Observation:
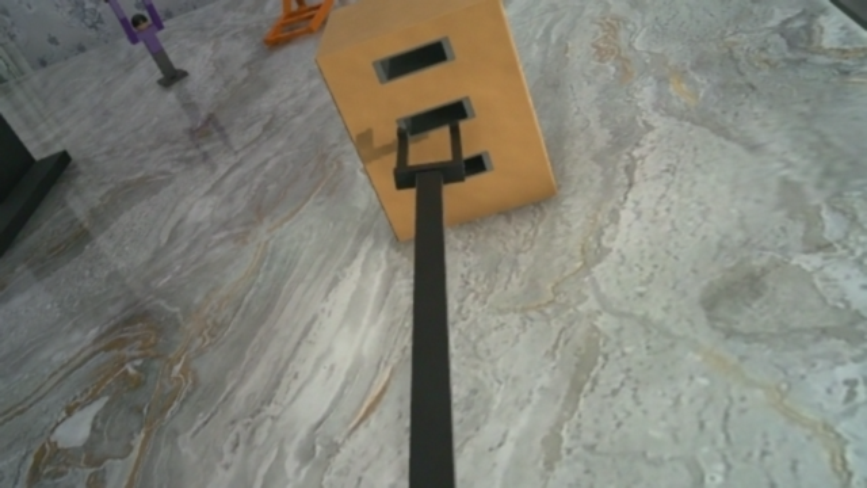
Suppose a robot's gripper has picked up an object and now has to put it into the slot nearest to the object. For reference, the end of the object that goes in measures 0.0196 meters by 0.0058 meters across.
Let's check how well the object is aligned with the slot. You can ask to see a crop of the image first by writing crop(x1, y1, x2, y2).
crop(350, 30, 580, 260)
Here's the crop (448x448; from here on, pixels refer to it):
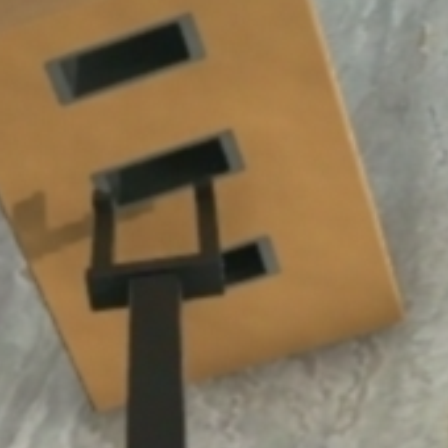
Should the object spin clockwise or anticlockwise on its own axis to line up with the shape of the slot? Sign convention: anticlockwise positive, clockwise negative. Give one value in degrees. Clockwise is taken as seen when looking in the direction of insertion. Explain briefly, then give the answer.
Across its leading end, its midline runs from [94, 205] to [214, 189]
Matched to the slot, that would run from [98, 215] to [211, 178]
So it's rolled about 12° clockwise
Answer: 12
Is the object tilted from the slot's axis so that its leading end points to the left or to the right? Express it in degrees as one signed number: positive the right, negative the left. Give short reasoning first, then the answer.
Leading end at [154, 197]
50 mm back along its center line: [155, 338]
If it were straight, that would be at [155, 360]
The difference has a component of 0.9 px to the right
At about 7.44 px/mm, that's 0.9 / 7.44 = 0.1 mm
Its rear end leans asin(0.1 / 50) = 0° that way
Answer: 0
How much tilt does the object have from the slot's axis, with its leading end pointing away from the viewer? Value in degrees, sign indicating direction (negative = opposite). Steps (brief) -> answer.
Leading end at [154, 197]
50 mm back along its center line: [155, 338]
If it were straight, that would be at [155, 360]
The difference has a component of 21.9 px toward the viewer
At about 6.34 px/mm, that's 21.9 / 6.34 = 3.5 mm
Its rear end leans asin(3.5 / 50) = 4° that way, so its leading end points away from the viewer
Answer: 4
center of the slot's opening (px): [167, 172]
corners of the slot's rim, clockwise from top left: [104, 174], [219, 136], [231, 170], [117, 207]
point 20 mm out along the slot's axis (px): [168, 226]
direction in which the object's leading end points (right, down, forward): [-0.01, -0.50, 0.86]
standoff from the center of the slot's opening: 9.5 mm
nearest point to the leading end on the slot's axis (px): [168, 197]
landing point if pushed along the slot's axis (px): [154, 172]
